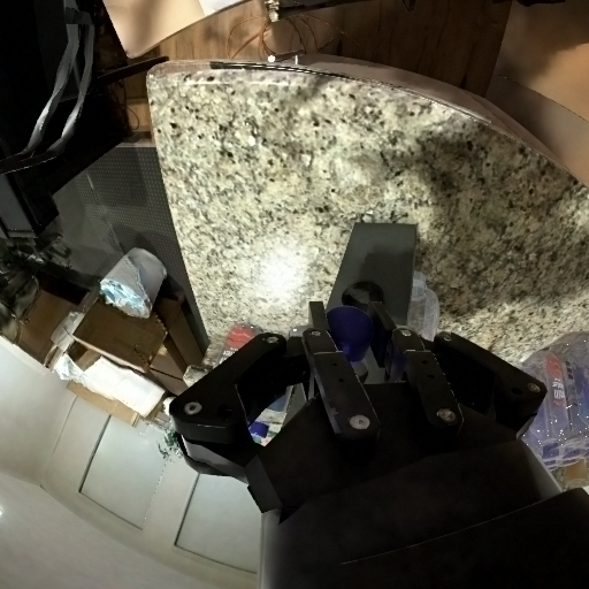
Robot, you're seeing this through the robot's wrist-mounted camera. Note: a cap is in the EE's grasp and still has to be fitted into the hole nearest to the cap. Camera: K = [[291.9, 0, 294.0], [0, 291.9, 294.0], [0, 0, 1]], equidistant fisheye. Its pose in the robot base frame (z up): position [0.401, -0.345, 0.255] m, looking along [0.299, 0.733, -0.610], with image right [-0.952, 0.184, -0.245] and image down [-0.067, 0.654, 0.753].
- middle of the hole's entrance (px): [342, 370]
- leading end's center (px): [343, 345]
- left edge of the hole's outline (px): [317, 377]
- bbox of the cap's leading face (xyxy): [318, 326, 367, 366]
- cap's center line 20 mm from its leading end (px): [349, 322]
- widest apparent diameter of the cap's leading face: 50 px
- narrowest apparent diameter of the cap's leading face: 39 px
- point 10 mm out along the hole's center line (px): [340, 364]
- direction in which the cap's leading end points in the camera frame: [-0.04, 0.73, 0.68]
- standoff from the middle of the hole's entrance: 31.1 mm
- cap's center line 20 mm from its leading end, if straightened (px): [337, 325]
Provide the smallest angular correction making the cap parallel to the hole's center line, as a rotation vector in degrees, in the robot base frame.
[-9, -1, 16]
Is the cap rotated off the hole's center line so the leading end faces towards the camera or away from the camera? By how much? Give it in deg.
towards, 1.7°
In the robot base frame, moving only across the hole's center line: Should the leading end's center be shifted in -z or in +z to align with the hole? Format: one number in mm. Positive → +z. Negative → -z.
1.6
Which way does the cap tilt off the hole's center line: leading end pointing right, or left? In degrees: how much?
left, 18.3°
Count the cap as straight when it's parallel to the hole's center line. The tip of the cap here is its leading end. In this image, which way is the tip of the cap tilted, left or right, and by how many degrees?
Left, 18.3 degrees
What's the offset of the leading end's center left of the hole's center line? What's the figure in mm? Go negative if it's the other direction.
-4.6
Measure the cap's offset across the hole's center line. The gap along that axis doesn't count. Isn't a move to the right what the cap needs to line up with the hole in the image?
No
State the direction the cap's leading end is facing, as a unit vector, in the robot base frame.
[0.19, 0.97, 0.15]
